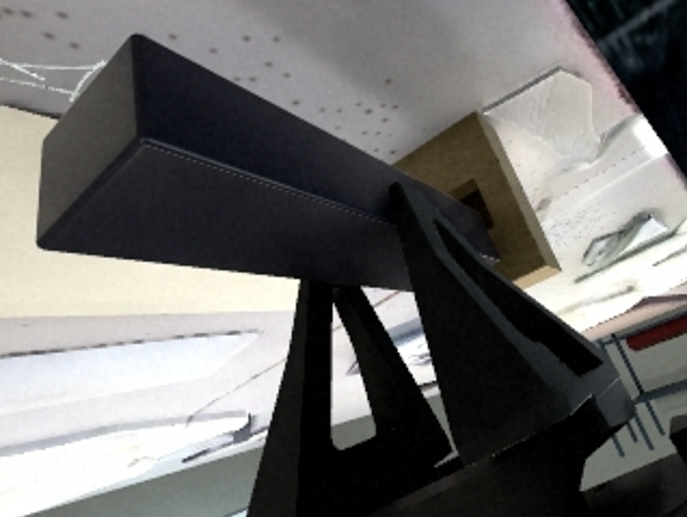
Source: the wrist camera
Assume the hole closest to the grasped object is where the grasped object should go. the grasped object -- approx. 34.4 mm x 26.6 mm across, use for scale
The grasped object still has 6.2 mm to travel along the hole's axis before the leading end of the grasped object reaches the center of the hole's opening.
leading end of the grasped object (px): [459, 253]
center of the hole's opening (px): [453, 218]
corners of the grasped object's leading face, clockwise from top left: [420, 247], [477, 209], [503, 259], [441, 296]
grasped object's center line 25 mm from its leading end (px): [431, 244]
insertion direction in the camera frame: [0.50, 0.24, 0.83]
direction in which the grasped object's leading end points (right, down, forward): [0.50, 0.24, 0.83]
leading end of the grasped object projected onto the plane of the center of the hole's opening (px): [465, 255]

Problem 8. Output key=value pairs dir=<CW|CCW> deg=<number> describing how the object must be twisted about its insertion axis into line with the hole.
dir=CW deg=4.3

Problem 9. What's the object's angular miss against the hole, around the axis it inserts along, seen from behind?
4.3 degrees counterclockwise

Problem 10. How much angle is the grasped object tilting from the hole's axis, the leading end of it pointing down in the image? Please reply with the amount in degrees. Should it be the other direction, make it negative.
-0.1

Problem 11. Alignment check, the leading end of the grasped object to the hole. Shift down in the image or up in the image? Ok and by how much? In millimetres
15 mm up

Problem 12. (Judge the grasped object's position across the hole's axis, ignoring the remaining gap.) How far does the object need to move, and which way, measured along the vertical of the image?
15 mm toward the top

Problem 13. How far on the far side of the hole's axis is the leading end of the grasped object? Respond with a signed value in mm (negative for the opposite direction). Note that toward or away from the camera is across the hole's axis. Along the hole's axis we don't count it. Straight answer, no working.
-13

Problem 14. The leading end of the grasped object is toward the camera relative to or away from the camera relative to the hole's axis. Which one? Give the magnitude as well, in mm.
13 mm toward

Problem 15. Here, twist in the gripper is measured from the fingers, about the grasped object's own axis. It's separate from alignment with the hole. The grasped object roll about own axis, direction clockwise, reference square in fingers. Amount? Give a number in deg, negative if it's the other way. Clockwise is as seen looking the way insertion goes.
2.0
